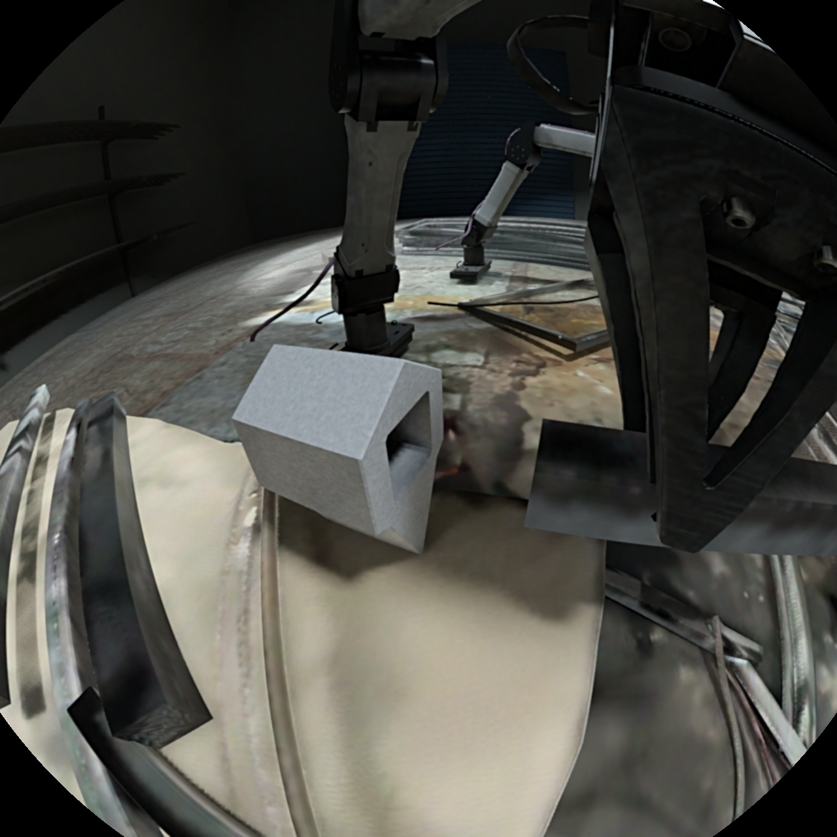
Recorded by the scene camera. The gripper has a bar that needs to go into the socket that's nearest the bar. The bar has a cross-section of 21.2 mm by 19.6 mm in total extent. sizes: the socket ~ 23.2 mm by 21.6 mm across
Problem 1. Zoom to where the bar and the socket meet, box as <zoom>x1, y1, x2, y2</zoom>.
<zoom>260, 270, 680, 690</zoom>
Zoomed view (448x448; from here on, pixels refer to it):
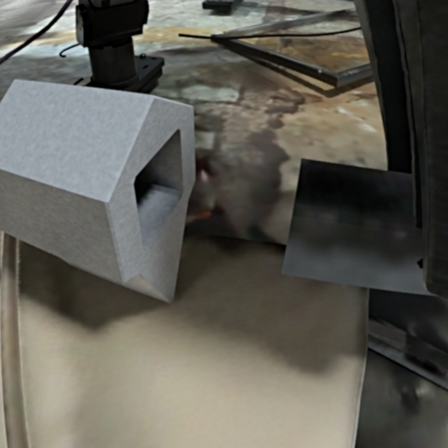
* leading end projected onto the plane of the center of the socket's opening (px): (173, 187)
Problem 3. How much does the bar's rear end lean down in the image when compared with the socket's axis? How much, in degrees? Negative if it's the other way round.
-3.6
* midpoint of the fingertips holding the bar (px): (428, 253)
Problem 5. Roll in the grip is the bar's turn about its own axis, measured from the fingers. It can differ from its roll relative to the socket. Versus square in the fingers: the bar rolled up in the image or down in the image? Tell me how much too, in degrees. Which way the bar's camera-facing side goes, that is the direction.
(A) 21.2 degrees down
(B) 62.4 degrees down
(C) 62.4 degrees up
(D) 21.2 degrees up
A
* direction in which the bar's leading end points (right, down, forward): [-0.93, -0.14, 0.35]
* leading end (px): (292, 215)
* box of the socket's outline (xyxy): [132, 125, 183, 252]
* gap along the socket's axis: 30.5 mm
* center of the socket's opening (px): (162, 188)
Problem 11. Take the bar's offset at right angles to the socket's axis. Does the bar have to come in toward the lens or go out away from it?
in
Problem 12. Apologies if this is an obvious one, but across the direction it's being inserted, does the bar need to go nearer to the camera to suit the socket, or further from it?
nearer
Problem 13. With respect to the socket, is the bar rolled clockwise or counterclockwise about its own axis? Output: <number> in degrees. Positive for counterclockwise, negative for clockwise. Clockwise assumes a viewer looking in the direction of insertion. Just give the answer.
-1.4
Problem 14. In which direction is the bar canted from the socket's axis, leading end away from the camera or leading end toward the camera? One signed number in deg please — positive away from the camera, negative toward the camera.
-2.1
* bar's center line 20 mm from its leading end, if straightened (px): (374, 233)
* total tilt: 4.2 degrees
